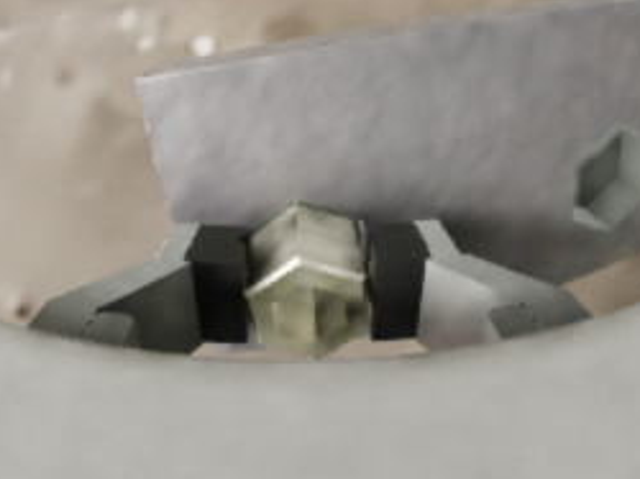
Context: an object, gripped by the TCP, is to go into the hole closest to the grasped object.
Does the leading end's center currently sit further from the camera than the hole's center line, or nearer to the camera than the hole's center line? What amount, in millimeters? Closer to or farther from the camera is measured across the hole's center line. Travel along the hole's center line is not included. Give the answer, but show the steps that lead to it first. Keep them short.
Leading end at (306, 251), hole at (308, 257)
Gap along the axis ≈ 0.6 mm
Pushed straight in, it lands at (306, 250)
Its miss has a component of 7.3 px nearer to the camera
Scale that way ≈ 3.81 px/mm
Offset = 7.3 / 3.81 = 1.9 mm
Answer: nearer, 1.9 mm
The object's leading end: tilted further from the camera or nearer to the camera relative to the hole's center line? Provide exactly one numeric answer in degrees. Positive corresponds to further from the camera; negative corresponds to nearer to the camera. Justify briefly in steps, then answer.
If it were straight, the object would be seen about 32° from end-on
It's seen about 31° from end-on
Its rear end leans 32 - 31 = 1° nearer to the camera, so its leading end points further from the camera
Answer: 1
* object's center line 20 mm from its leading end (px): (309, 308)
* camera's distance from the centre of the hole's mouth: 10.0 cm
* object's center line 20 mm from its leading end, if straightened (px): (308, 310)
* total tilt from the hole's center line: 1°
